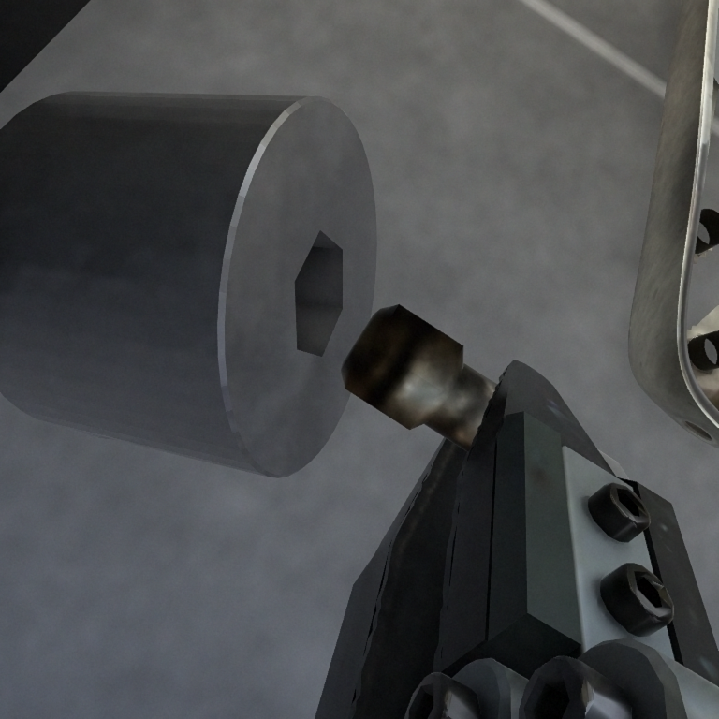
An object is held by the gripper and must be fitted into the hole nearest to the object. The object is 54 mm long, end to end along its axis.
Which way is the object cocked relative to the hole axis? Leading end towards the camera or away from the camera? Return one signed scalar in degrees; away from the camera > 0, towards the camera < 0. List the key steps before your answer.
If it were straight, the object would be seen about 72° from end-on
It's seen about 90° from end-on
Its tail end leans 90 - 72 = 18° away from the camera, so its leading end points towards the camera
=> -18
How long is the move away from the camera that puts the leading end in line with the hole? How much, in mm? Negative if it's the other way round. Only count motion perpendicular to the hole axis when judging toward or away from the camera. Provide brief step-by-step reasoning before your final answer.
Leading end at (358, 338), hole at (321, 296)
Gap along the axis ≈ 7.5 mm
Pushed straight in, it lands at (315, 331)
Its miss has a component of 0.6 px towards the camera
Scale that way ≈ 2.26 px/mm
Offset = 0.6 / 2.26 = 0.3 mm
=> 0.3
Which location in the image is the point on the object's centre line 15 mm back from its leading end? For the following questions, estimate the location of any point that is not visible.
(435, 387)
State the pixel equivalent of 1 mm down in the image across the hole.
6.0
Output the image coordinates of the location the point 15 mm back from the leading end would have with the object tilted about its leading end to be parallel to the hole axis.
(449, 352)
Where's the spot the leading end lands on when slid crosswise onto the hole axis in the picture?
(363, 302)
